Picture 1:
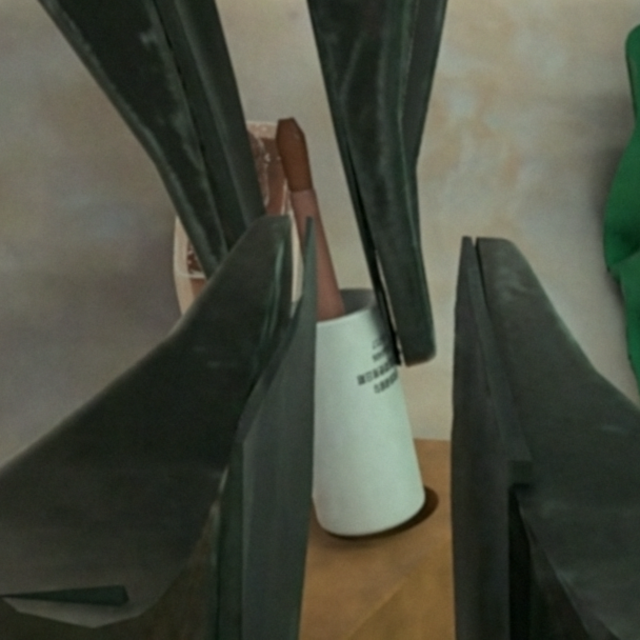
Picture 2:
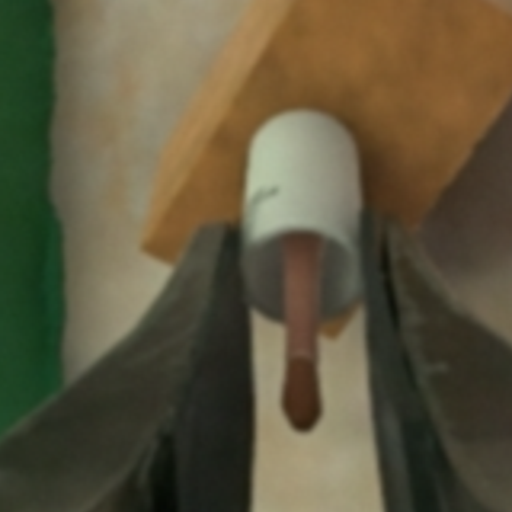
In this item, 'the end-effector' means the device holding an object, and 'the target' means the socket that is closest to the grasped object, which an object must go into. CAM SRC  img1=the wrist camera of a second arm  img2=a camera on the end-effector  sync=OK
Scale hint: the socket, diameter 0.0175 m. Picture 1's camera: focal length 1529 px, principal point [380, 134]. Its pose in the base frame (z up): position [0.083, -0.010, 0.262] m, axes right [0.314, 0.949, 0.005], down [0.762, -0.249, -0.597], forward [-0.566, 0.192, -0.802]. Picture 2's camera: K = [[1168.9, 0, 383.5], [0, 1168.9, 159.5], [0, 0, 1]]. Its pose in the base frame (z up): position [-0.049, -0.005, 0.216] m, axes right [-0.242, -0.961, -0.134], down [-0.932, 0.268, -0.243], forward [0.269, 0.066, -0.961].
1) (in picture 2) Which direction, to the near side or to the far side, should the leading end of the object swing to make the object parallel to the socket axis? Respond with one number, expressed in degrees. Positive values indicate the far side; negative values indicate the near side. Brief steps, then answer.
If it were straight, the object would be seen about 27° from end-on
It's seen about 28° from end-on
Its back end leans 28 - 27 = 1° to the far side, so its leading end points to the near side
Answer: 1

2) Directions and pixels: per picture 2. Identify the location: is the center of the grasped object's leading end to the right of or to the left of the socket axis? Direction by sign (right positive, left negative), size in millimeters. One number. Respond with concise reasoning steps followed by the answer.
Leading end at [303, 156], socket at [300, 176]
Gap along the axis ≈ 2.2 mm
Pushed straight in, it lands at [303, 149]
Its miss has a component of 3.0 px right
Scale that way ≈ 6.81 px/mm
Offset = 3.0 / 6.81 = 0.4 mm
Answer: 0.4

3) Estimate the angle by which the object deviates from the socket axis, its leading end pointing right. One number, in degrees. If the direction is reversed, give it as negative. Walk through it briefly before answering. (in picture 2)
Leading end at [303, 156]
50 mm back along its center line: [301, 375]
If it were straight, that would be at [306, 371]
The difference has a component of 5.0 px left
At about 9.37 px/mm, that's 5.0 / 9.37 = 0.5 mm
Its back end leans asin(0.5 / 50) = 1° that way, so its leading end points right
Answer: 1

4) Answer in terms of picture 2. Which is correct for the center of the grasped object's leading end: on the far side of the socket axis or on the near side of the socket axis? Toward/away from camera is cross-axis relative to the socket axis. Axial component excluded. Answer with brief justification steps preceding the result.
Picture 2: leading end at [303, 156], socket at [300, 176]
Picture 1: leading end at [372, 511], socket at [380, 511]
Let g be the gap along the axis, d the offset away from picture 2's camera, and s the offset to the right in picture 2
s ≈ 0.4 mm
In picture 2 it looks -2.9 mm out along the axis: 0.47 g + 0.88 d = -2.9
In picture 1 it looks 0.2 mm out along the axis: 0.91 g + 0.41 d + 0.06 s = 0.2
Solving: g = 2.2 mm, d = -4.5 mm
Answer: near side
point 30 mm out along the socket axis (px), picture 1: [335, 318]
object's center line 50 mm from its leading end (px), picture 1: [298, 176]
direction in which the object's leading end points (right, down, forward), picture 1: [0.20, 0.96, 0.19]
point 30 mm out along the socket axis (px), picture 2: [301, 290]
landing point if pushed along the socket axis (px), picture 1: [375, 526]
